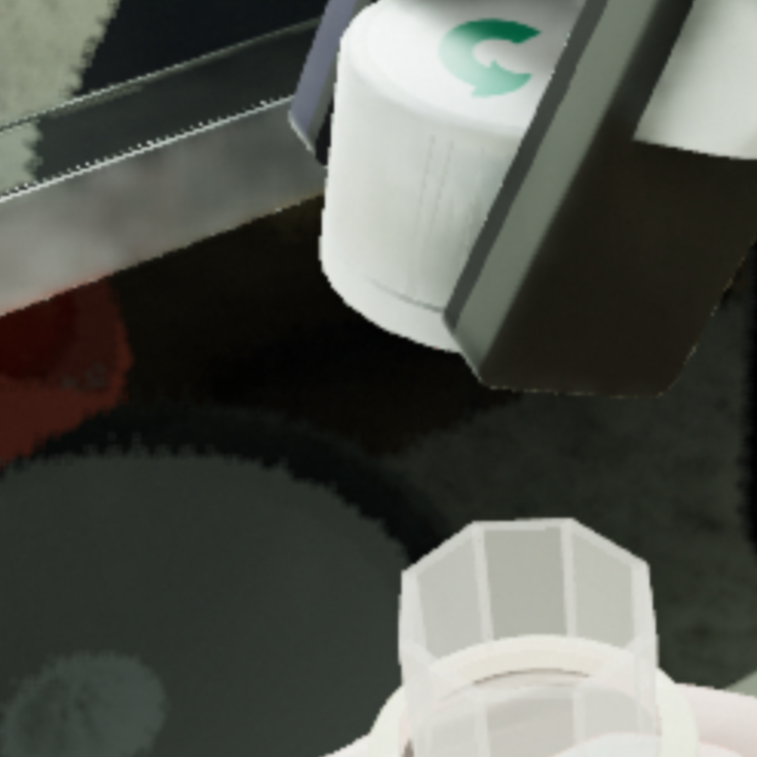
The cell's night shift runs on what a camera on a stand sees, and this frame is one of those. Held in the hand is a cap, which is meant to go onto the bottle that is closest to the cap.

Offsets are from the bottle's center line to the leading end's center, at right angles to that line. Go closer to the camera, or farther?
Closer.

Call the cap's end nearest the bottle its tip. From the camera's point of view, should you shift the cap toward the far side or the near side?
The near side

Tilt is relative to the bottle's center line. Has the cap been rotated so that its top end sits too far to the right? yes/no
yes

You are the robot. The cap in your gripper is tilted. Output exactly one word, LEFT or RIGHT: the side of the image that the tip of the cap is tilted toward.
LEFT

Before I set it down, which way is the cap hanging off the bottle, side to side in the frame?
Left

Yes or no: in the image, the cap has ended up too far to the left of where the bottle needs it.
Yes

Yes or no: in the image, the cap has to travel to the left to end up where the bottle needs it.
No

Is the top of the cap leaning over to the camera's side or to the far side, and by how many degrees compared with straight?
To the camera's side, 4 degrees.

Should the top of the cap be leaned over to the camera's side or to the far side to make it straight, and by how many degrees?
To the far side, 4 degrees.

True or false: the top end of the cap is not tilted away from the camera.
True
